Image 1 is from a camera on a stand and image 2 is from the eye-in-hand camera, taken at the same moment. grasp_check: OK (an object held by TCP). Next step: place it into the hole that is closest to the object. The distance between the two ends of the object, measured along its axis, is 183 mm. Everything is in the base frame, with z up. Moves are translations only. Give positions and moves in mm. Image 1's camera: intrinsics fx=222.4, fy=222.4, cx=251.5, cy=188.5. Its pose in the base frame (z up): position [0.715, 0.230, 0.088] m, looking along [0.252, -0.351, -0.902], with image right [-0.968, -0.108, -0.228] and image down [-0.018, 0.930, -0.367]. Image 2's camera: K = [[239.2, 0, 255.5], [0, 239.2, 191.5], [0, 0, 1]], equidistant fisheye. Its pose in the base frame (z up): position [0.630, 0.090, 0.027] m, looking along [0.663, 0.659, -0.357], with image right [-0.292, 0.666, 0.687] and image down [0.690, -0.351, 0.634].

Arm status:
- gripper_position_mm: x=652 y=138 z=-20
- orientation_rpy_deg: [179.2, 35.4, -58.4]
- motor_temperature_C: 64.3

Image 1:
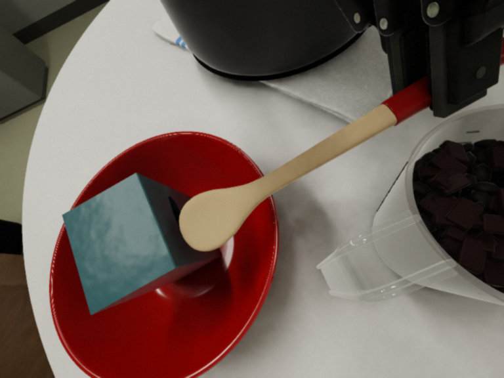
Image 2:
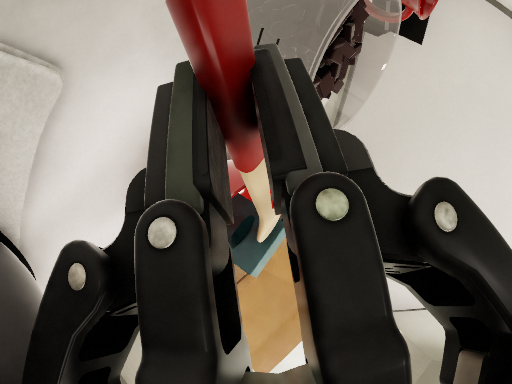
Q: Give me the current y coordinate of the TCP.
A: 138
